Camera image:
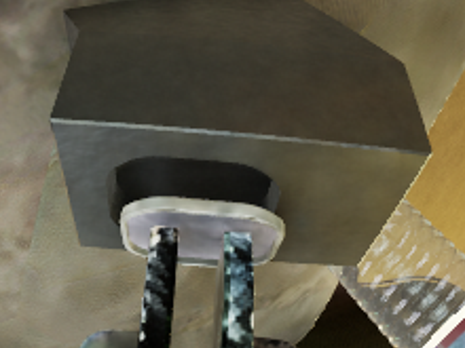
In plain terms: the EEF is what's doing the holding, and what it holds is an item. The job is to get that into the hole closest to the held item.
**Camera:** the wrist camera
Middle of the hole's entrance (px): (191, 206)
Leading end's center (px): (201, 230)
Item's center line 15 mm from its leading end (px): (197, 285)
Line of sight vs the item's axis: 66 degrees
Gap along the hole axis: 0.32 cm
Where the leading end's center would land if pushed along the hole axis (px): (201, 219)

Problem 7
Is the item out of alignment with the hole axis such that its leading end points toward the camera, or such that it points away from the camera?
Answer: Toward

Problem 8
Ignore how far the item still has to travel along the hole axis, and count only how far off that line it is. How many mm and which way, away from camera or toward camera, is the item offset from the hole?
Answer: 5.8 mm away from the camera.

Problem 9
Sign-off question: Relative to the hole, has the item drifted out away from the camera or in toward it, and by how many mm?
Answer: Out away from the camera, 5.8 mm
